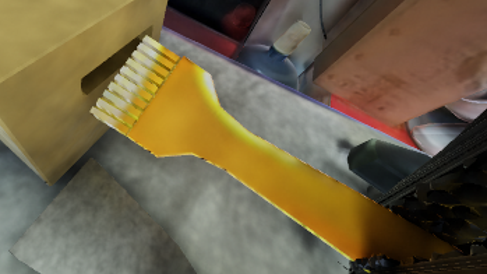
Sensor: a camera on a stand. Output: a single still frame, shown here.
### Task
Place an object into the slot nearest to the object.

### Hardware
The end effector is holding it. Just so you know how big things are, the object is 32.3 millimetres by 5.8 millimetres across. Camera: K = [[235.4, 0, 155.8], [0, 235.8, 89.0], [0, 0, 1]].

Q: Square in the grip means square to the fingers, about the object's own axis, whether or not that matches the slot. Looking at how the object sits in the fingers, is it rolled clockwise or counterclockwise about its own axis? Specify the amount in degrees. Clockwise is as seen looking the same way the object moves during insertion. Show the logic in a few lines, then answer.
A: Across its leading end, its midline runs from (91, 114) to (148, 37)
Square in the fingers, that would run from (85, 107) to (150, 48)
So it's rolled about 22° counterclockwise
So: counterclockwise, 22°
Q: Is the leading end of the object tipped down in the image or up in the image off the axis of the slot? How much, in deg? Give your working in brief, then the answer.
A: Leading end at (121, 75)
50 mm back along its center line: (261, 164)
If it were straight, that would be at (256, 169)
The difference has a component of 6.8 px up in the image
At about 3.61 px/mm, that's 6.8 / 3.61 = 1.9 mm
Its back end leans asin(1.9 / 50) = 2° that way, so its leading end points down in the image
So: down, 2°
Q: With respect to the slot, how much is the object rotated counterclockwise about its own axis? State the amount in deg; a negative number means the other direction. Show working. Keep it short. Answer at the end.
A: Across its leading end, its midline runs from (91, 114) to (148, 37)
Matched to the slot, that would run from (85, 105) to (149, 50)
So it's rolled about 26° counterclockwise
So: +26
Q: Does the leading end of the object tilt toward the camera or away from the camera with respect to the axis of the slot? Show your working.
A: If it were straight, the object would be seen about 67° from end-on
It's seen about 63° from end-on
Its back end leans 67 - 63 = 4° toward the camera, so its leading end points away from the camera
So: away
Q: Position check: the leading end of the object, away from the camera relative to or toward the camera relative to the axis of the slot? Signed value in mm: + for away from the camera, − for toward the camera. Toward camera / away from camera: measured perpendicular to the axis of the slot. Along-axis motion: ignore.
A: -0.5
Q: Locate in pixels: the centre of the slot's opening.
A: (121, 58)
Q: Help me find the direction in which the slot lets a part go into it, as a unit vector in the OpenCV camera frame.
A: [-0.80, -0.55, 0.25]
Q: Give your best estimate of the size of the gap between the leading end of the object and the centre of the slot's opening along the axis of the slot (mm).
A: 3.8 mm
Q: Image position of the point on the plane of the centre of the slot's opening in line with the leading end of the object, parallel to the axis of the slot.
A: (112, 69)
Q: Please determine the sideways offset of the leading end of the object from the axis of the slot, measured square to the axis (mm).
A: 4.7 mm
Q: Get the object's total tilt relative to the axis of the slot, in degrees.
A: 4°
